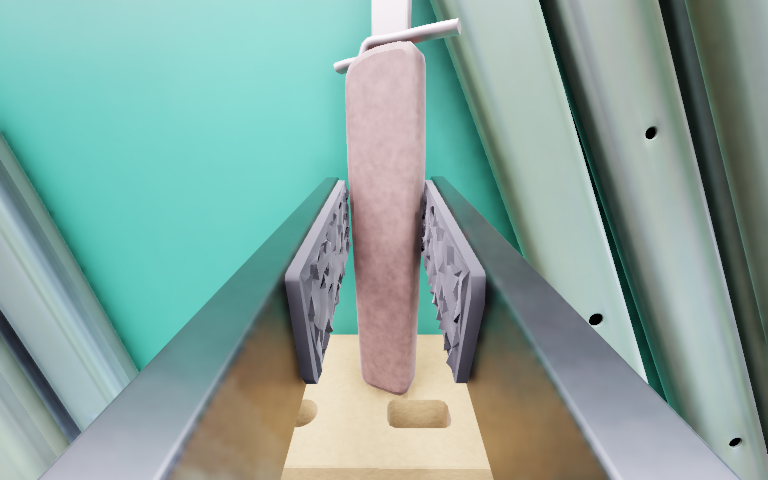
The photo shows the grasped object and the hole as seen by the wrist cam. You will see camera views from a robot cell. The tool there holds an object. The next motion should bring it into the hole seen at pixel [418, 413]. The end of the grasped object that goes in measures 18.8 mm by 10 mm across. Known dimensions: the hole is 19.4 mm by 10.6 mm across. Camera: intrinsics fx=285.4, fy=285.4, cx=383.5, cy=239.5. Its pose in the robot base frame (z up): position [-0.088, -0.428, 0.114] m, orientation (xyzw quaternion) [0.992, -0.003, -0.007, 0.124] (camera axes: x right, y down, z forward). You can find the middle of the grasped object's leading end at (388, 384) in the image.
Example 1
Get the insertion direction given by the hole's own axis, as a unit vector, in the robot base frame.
[0.00, -1.00, 0.00]
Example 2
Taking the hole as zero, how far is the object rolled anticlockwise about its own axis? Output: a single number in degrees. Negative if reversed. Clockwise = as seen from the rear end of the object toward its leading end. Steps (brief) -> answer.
Across its leading end, its midline runs from (368, 377) to (408, 391)
Matched to the hole, that would run from (366, 383) to (410, 384)
So it's rolled about 25° clockwise
So: -25
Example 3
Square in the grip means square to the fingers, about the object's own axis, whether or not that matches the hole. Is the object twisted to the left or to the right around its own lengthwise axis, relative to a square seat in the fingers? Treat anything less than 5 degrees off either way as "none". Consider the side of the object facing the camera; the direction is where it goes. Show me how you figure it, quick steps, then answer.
Across its leading end, its midline runs from (368, 377) to (408, 391)
Square in the fingers, that would run from (366, 384) to (410, 383)
So it's rolled about 25° to the left
So: Left
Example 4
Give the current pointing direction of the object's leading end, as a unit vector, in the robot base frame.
[0.00, -1.00, -0.01]
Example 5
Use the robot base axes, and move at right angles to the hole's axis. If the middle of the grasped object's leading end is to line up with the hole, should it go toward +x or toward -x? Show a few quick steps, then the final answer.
Move to the right ≈ 10.1 mm, along [1.00, 0.00, 0.06]
Move further from the camera ≈ -11.4 mm, along [0.06, 0.00, -1.00]
x: 10.1 × 1.0 + -11.4 × 0.06 = 9.4 mm
So: +x
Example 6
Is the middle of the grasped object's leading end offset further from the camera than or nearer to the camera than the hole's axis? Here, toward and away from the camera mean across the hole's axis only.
Further
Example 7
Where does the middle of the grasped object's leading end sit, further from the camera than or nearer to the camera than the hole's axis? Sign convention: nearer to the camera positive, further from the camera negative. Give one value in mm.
-11.4
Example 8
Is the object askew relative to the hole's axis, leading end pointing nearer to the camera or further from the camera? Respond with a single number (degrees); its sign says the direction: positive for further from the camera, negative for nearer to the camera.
0
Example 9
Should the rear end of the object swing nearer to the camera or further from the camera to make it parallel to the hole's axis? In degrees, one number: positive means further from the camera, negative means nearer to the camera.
0
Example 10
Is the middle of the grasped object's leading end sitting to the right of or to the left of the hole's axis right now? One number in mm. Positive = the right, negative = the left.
-10.1
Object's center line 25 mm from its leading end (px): (387, 320)
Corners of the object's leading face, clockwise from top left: (374, 369), (413, 382), (403, 400), (362, 385)
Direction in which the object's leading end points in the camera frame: [0.01, 0.97, 0.25]
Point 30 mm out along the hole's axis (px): (420, 327)
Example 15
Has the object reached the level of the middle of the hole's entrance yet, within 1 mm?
Yes
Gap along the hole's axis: 0.3 mm
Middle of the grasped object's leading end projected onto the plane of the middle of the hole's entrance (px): (388, 384)
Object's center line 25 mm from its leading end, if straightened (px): (387, 320)
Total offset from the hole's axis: 15.2 mm
